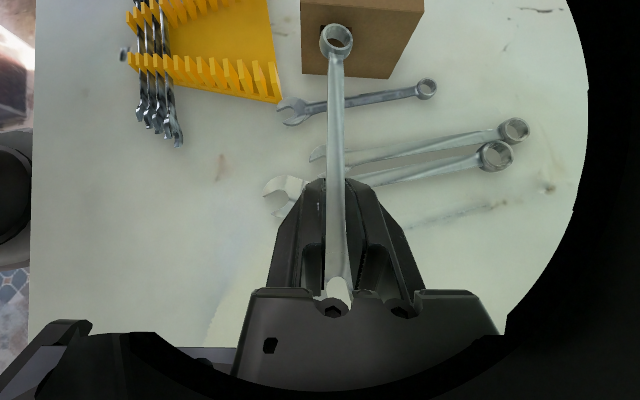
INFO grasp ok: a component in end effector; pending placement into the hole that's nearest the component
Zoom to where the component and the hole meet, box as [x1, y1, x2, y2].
[260, 0, 450, 190]
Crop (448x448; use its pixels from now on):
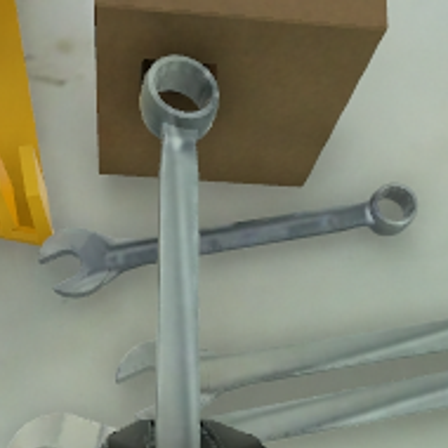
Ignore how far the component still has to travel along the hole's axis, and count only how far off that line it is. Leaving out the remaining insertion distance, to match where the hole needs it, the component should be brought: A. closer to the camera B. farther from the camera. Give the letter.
B
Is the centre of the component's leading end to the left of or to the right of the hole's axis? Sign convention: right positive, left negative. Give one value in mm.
0.3
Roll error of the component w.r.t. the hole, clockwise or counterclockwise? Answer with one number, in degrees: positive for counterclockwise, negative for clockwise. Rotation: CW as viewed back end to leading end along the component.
-8
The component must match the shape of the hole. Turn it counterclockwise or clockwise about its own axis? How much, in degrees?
Counterclockwise, 8°
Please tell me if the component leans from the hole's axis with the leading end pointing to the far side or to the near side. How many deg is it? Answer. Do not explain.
Far side, 2°
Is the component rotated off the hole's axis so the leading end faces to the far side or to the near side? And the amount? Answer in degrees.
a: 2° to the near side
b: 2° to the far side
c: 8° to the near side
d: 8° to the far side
b
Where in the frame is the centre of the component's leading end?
[179, 69]
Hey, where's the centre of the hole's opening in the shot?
[178, 78]
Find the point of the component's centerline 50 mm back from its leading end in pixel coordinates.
[177, 259]
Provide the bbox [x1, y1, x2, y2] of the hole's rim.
[138, 58, 219, 96]
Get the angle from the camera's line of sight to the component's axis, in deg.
41°
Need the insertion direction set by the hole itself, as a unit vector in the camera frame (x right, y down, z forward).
[0.02, -0.99, 0.15]
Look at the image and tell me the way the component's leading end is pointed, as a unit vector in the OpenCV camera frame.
[0.02, -0.98, 0.20]
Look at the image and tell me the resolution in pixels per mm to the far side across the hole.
3.6
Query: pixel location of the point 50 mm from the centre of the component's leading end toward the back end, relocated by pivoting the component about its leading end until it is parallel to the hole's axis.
[176, 265]
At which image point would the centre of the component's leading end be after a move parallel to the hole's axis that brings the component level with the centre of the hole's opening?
[179, 54]
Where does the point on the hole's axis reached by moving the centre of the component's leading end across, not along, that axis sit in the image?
[177, 91]
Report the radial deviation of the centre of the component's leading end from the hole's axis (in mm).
6.2 mm
